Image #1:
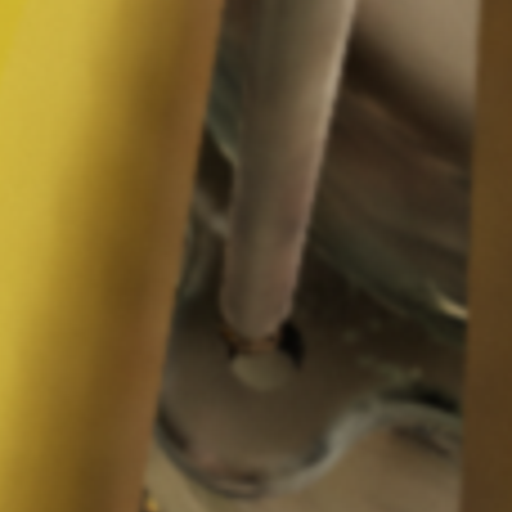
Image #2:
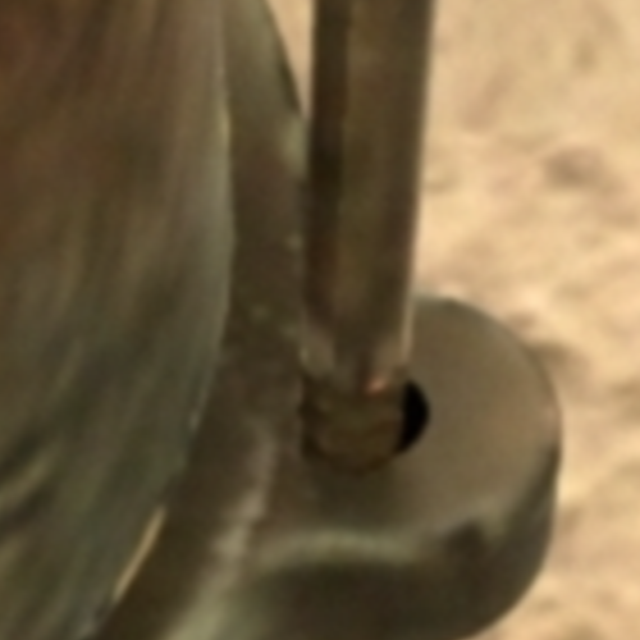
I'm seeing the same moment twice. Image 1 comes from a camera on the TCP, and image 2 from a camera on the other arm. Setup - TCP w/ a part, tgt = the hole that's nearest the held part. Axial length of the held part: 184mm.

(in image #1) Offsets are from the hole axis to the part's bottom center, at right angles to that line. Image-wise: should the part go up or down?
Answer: Down
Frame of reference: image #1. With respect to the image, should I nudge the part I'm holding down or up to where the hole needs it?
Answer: down
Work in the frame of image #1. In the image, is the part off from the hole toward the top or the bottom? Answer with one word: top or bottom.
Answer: top
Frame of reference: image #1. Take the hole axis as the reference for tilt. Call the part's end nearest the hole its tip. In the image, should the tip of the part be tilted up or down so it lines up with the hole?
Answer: down
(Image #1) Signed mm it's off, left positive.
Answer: 1 mm
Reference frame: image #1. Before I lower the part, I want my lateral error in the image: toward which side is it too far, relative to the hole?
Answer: The left.
